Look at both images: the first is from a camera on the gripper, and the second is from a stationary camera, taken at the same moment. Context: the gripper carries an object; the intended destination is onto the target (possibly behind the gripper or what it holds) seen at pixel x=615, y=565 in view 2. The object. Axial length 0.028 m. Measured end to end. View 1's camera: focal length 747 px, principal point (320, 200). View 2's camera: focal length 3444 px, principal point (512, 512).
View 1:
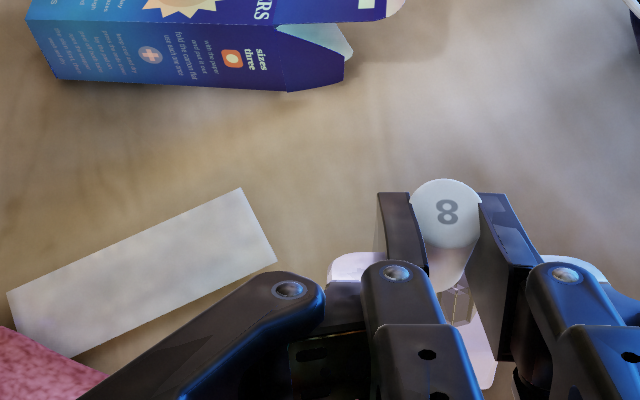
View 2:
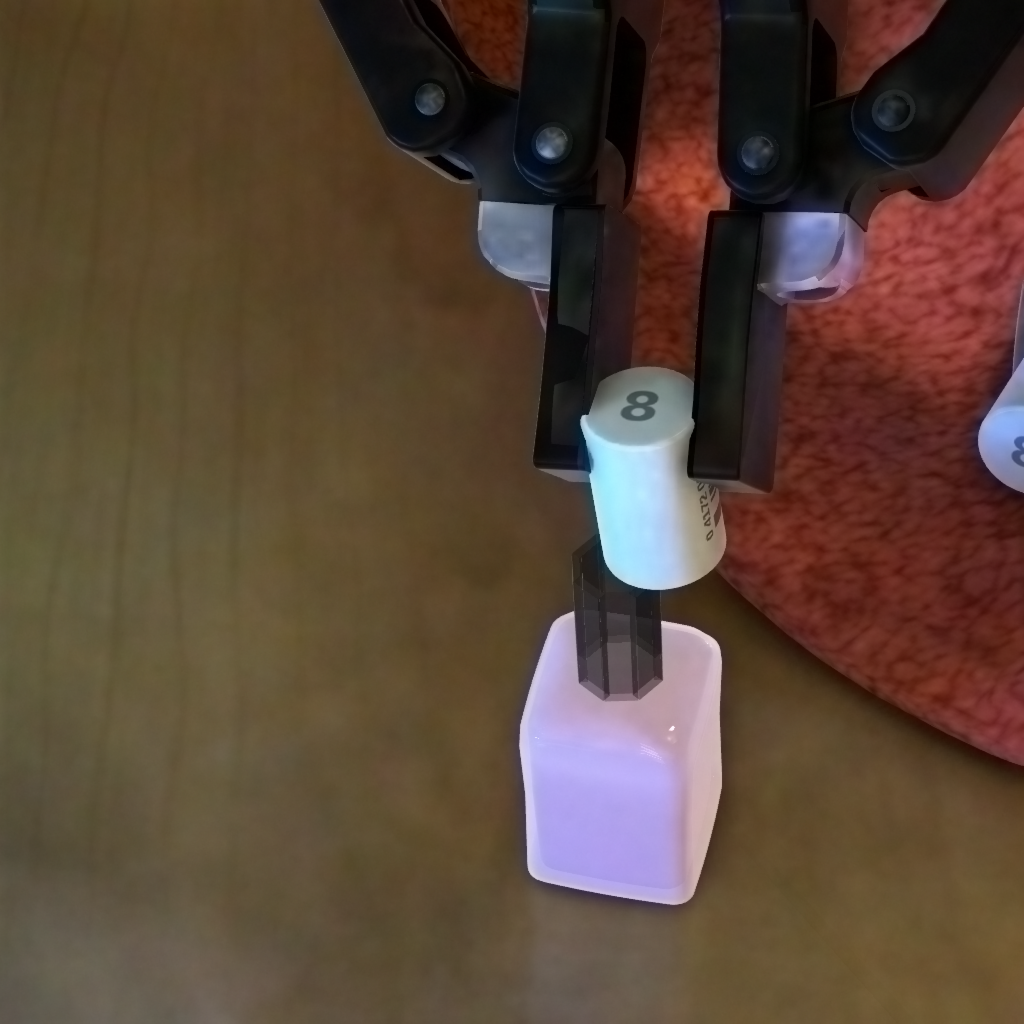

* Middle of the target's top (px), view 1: (458, 270)
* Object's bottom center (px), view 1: (429, 259)
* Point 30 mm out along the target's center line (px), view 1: (465, 216)
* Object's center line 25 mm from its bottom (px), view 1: (445, 217)
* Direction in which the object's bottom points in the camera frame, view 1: [-0.01, 0.45, 0.89]
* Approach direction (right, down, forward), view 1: [0.11, 0.49, 0.87]
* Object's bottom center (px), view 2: (664, 546)
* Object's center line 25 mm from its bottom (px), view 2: (642, 418)
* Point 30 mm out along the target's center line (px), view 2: (610, 424)
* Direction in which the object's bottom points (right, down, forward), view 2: [0.15, 0.71, 0.69]
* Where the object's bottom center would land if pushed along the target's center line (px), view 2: (665, 575)
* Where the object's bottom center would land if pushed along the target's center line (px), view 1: (428, 270)
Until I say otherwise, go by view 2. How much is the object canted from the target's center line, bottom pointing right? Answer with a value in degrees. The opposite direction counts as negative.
6
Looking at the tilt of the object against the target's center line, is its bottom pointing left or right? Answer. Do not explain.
Right
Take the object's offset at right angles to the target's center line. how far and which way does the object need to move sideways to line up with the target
7.1 mm left
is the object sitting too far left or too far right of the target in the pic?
too far right
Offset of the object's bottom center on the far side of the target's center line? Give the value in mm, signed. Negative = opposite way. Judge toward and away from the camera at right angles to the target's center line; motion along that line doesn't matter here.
-2.2
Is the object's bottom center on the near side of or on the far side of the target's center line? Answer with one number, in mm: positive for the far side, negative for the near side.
-2.2
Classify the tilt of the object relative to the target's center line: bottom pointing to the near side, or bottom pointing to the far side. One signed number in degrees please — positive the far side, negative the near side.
-4
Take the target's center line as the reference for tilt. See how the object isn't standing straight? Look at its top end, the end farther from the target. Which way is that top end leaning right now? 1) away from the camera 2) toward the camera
1
